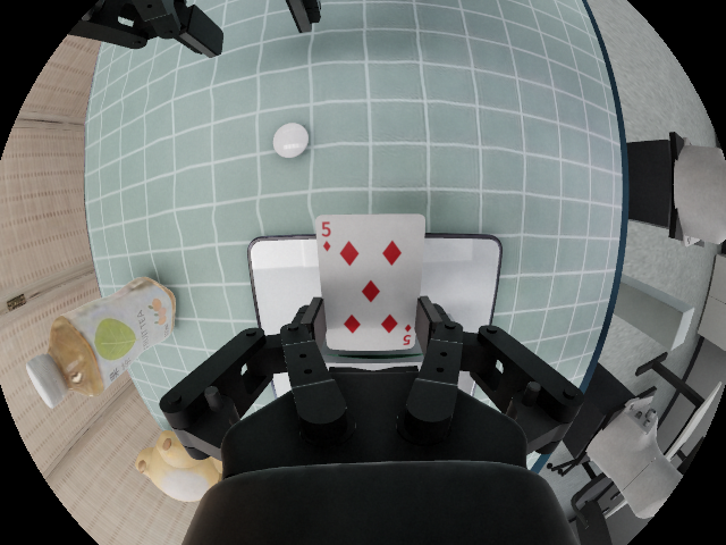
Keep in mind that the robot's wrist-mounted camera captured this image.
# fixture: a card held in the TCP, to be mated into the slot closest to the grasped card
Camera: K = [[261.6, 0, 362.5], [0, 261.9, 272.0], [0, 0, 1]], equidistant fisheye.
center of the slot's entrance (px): (381, 356)
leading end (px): (370, 349)
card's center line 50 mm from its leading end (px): (370, 278)
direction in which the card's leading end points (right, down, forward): [0.01, 0.91, 0.40]
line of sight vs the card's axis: 49.2 deg
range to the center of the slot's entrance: 17.4 cm
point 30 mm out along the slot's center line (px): (381, 315)
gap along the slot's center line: 7 mm
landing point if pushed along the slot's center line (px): (370, 358)

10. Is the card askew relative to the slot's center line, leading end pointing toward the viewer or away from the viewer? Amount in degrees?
away, 7.9 deg

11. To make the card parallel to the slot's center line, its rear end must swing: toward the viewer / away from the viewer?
away

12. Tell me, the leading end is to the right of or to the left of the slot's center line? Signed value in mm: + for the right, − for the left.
-7

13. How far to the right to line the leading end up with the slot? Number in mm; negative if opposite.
7

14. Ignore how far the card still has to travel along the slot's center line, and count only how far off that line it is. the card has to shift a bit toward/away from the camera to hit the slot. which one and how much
away, 2 mm

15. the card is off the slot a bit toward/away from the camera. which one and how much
toward, 2 mm
